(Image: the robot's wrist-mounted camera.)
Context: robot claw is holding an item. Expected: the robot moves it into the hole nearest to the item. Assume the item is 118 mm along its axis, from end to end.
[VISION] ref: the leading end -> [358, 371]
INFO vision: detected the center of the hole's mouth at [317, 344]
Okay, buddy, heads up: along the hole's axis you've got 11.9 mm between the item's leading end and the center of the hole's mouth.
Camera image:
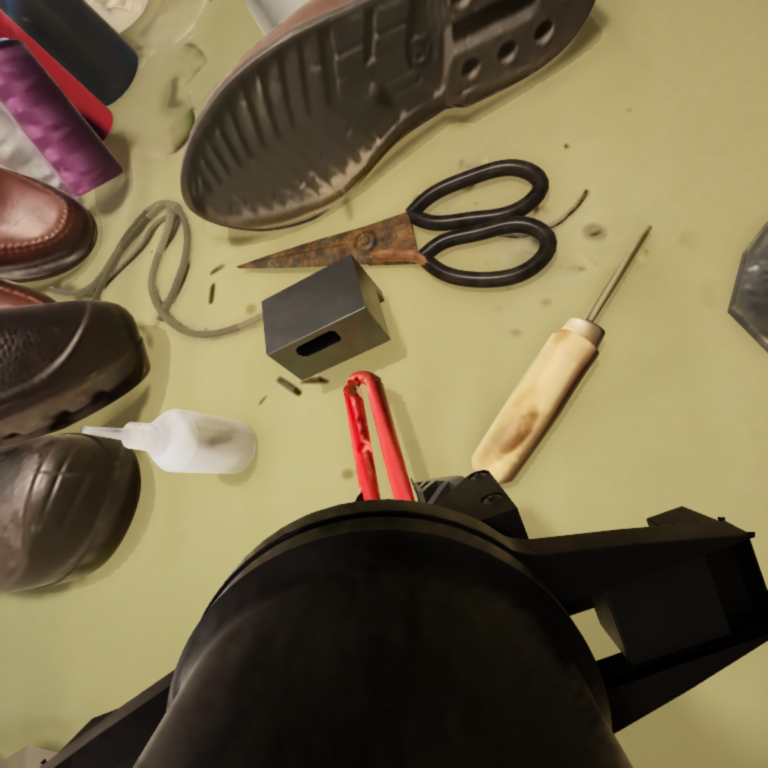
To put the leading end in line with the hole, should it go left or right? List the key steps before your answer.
Leading end at [358, 371], hole at [317, 344]
Gap along the axis ≈ 11.9 mm
Pushed straight in, it lands at [354, 353]
Its miss has a component of 34.0 px right
Scale that way ≈ 1.89 px/mm
Offset = 34.0 / 1.89 = 18.0 mm
=> left
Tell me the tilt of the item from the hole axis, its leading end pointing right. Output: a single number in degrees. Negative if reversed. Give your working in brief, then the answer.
Leading end at [358, 371]
50 mm back along its center line: [376, 461]
If it were straight, that would be at [378, 458]
The difference has a component of 2.3 px left
At about 2.12 px/mm, that's 2.3 / 2.12 = 1.1 mm
Its back end leans asin(1.1 / 50) = 1° that way, so its leading end points right
=> 1
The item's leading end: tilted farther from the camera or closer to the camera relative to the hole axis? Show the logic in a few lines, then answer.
Leading end at [358, 371]
50 mm back along its center line: [376, 461]
If it were straight, that would be at [378, 458]
The difference has a component of 2.7 px farther from the camera
At about 0.76 px/mm, that's 2.7 / 0.76 = 3.6 mm
Its back end leans asin(3.6 / 50) = 4° that way, so its leading end points closer to the camera
=> closer
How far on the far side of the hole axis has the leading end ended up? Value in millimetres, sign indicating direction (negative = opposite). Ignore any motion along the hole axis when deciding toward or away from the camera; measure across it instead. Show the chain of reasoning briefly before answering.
Leading end at [358, 371], hole at [317, 344]
Gap along the axis ≈ 11.9 mm
Pushed straight in, it lands at [354, 353]
Its miss has a component of 16.4 px farther from the camera
Scale that way ≈ 1.14 px/mm
Offset = 16.4 / 1.14 = 14.4 mm
=> 14.4
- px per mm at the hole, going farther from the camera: 1.2
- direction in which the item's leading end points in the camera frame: [-0.20, -0.87, 0.45]
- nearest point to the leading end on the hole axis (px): [320, 363]
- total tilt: 4 deg
